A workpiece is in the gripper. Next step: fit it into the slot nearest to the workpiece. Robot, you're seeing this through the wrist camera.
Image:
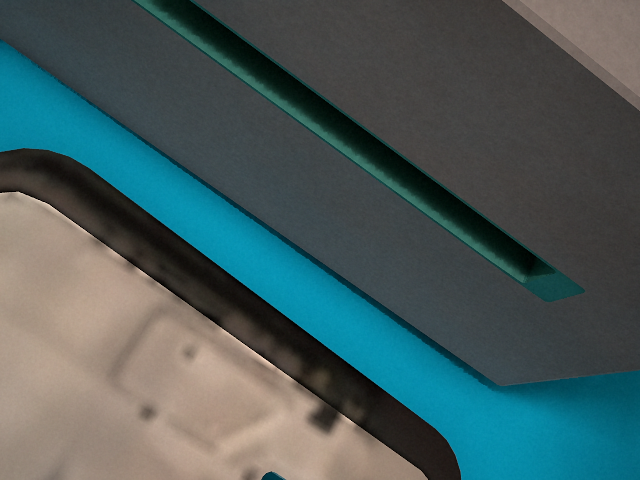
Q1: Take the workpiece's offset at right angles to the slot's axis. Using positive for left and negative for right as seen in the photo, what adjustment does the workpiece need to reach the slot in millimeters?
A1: +6.4 mm
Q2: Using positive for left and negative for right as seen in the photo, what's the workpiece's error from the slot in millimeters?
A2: -6.4 mm
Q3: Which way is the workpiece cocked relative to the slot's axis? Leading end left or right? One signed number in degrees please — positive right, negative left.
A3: 0
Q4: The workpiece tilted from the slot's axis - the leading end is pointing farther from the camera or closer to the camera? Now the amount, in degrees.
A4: 1° farther
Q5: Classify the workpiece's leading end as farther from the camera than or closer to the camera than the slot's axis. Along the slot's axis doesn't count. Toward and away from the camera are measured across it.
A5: Farther
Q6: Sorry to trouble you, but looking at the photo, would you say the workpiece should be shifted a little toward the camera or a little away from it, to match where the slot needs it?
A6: toward
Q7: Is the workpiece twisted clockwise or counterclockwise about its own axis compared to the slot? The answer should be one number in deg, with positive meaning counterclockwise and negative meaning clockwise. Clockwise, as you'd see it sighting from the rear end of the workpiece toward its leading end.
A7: -10
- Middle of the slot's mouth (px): (330, 125)
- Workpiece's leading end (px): (269, 312)
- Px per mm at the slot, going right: 7.5
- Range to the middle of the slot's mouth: 9.1 cm
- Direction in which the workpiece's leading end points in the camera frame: [0.47, -0.78, 0.42]
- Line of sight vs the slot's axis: 57°
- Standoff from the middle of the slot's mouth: 25.3 mm
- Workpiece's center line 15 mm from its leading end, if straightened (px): (204, 419)
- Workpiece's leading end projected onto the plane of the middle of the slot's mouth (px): (360, 164)
